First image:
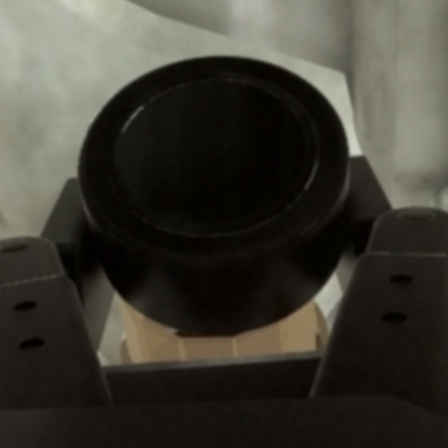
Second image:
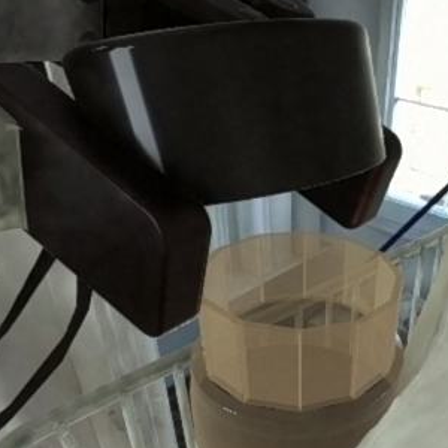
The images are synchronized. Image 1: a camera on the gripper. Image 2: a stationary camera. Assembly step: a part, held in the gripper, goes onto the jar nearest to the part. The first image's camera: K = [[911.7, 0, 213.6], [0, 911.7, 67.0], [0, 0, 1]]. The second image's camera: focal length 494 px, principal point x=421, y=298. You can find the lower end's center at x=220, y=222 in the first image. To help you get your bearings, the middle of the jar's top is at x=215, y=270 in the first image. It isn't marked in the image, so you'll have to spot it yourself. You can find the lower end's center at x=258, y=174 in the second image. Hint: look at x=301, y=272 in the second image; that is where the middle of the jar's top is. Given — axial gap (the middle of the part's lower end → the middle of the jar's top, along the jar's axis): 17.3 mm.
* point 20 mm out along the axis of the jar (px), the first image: x=206, y=185
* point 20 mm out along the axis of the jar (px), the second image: x=301, y=168
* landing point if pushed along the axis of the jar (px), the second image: x=262, y=263
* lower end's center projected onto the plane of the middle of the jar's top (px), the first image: x=228, y=296

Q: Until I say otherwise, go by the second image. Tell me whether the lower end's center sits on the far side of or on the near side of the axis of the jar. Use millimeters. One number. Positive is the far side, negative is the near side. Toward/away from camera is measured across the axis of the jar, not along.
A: 3.5

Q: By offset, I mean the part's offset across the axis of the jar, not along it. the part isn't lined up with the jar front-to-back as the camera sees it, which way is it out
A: back, away from the camera

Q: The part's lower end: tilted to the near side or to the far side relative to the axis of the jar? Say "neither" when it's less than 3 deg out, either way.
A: near side

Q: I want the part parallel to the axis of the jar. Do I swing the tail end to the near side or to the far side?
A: near side

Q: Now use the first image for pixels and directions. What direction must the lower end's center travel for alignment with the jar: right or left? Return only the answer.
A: left

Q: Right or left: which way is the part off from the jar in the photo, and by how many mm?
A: Right, 1.9 mm
